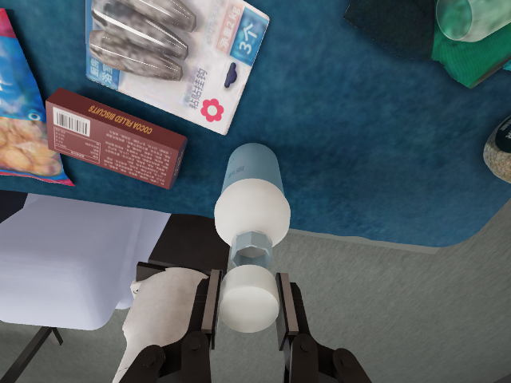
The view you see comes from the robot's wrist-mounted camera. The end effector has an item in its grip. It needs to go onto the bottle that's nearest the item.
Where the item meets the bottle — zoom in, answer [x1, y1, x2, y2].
[170, 210, 300, 340]
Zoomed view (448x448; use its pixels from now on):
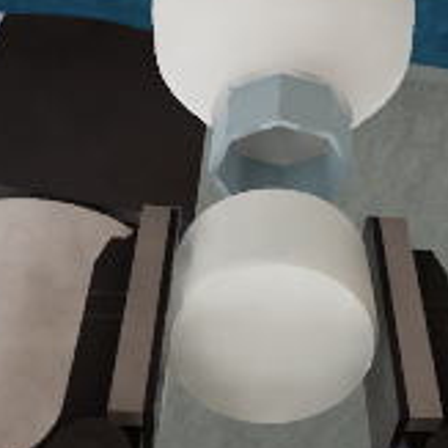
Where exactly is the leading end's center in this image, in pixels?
(271, 269)
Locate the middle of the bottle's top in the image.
(281, 172)
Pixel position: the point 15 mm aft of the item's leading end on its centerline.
(272, 334)
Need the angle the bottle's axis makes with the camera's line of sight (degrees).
49°
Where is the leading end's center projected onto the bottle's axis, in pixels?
(280, 261)
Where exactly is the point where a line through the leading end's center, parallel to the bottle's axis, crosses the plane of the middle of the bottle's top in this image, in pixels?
(273, 180)
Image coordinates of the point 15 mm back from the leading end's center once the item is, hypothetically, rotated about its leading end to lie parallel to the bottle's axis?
(269, 348)
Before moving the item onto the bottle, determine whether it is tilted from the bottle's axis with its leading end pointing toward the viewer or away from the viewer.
Away
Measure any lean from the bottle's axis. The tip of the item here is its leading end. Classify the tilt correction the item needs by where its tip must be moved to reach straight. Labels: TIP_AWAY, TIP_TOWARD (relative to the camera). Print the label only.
TIP_TOWARD
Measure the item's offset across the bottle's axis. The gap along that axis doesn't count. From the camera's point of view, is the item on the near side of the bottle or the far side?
The far side.
